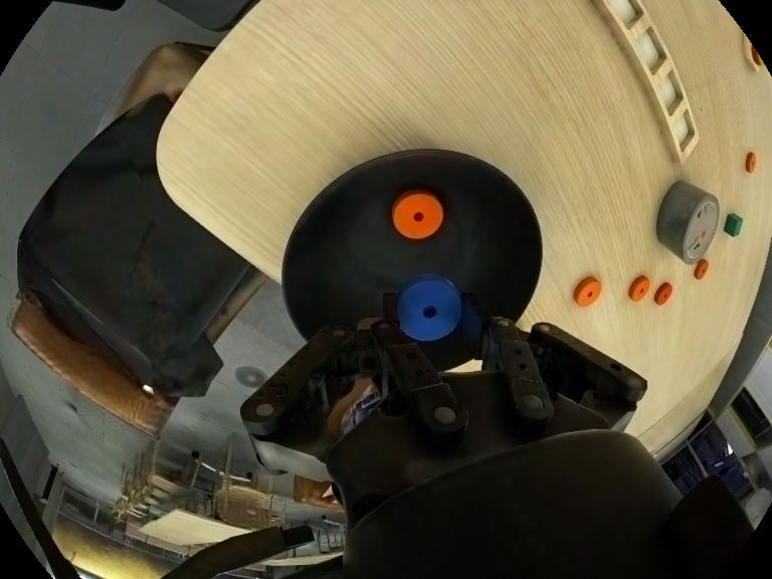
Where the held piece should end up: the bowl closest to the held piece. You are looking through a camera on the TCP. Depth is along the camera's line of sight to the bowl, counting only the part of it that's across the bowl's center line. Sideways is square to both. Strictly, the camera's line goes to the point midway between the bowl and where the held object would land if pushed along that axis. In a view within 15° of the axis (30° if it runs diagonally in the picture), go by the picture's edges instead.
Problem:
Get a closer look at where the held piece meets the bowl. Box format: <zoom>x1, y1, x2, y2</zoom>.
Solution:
<zoom>160, 40, 570, 450</zoom>
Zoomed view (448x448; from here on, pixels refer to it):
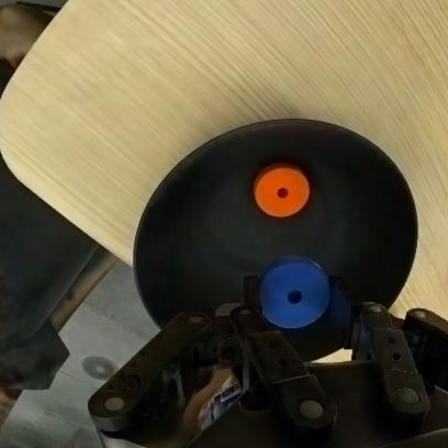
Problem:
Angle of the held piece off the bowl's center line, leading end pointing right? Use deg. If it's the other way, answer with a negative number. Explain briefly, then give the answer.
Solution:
Leading end at (291, 288)
10 mm back along its center line: (294, 296)
If it were straight, that would be at (296, 300)
The difference has a component of 0.0 px right
At about 2.0 px/mm, that's 0.0 / 2.0 = 0.0 mm
Its tail end leans asin(0.0 / 10) = 0° that way
Answer: 0
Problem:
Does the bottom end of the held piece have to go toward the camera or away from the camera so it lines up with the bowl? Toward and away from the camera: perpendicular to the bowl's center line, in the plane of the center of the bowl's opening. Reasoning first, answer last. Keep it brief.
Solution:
Leading end at (291, 288), bowl at (286, 273)
Gap along the axis ≈ 16.3 mm
Pushed straight in, it lands at (285, 271)
Its miss has a component of 2.4 px toward the camera
Scale that way ≈ 1.42 px/mm
Offset = 2.4 / 1.42 = 1.7 mm
Answer: Away
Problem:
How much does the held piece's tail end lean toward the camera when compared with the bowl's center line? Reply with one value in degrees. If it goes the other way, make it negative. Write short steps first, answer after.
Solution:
Leading end at (291, 288)
10 mm back along its center line: (294, 296)
If it were straight, that would be at (296, 300)
The difference has a component of 3.4 px toward the camera
At about 1.49 px/mm, that's 3.4 / 1.49 = 2.3 mm
Its tail end leans asin(2.3 / 10) = 13° that way, so its leading end points away from the camera
Answer: 13
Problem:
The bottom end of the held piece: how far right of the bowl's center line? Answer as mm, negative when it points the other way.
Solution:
-0.1
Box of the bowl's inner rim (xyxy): [137, 123, 415, 368]
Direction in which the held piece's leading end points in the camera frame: [-0.04, -0.37, 0.93]
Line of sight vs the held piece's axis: 27 degrees
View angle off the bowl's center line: 37 degrees
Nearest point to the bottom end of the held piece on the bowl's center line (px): (292, 290)
